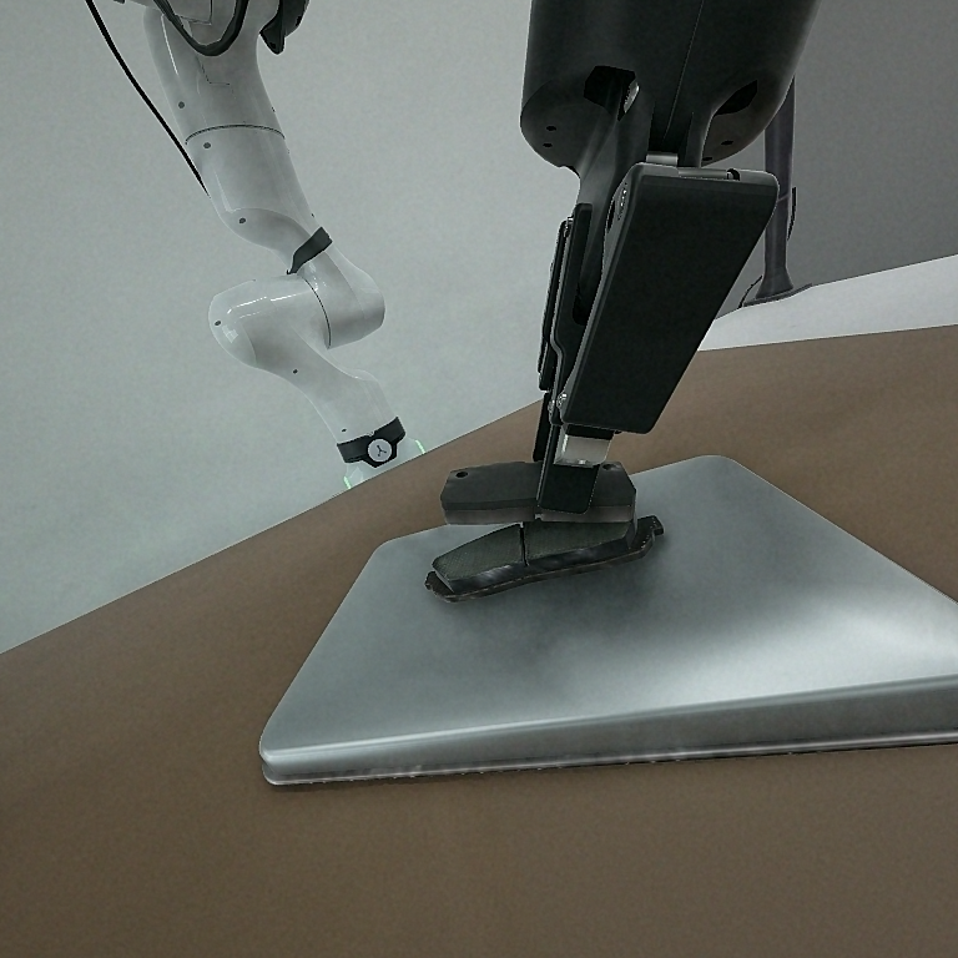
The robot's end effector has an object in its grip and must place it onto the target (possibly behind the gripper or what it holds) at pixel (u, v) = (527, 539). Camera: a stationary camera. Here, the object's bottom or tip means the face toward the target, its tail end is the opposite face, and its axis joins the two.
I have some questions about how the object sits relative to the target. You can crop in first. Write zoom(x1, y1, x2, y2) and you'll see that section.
zoom(270, 310, 720, 760)
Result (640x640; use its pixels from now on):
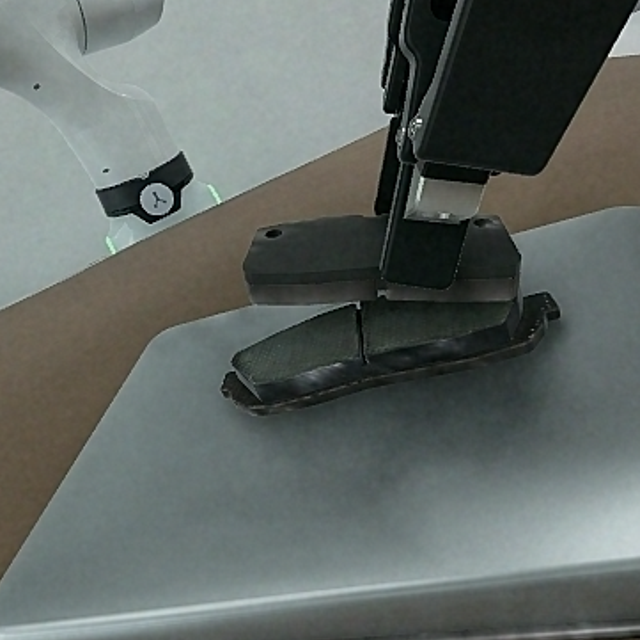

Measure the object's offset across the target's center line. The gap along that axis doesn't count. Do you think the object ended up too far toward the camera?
No

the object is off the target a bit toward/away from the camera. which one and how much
away, 5.7 mm

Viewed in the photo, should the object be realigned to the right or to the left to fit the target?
Left

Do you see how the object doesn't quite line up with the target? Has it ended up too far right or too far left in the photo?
It's ended up too far right.

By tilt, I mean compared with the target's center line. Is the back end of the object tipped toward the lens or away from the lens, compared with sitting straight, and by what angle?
Toward the lens, 5°

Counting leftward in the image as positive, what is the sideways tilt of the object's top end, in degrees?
-13°

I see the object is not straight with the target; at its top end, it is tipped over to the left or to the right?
It is tipped to the right.
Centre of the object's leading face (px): [376, 282]
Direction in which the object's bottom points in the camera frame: [0.13, 0.88, 0.45]
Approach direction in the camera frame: [0.35, 0.86, 0.36]
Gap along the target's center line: 11.5 mm
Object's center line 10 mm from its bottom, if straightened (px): [367, 257]
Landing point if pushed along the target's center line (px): [385, 309]
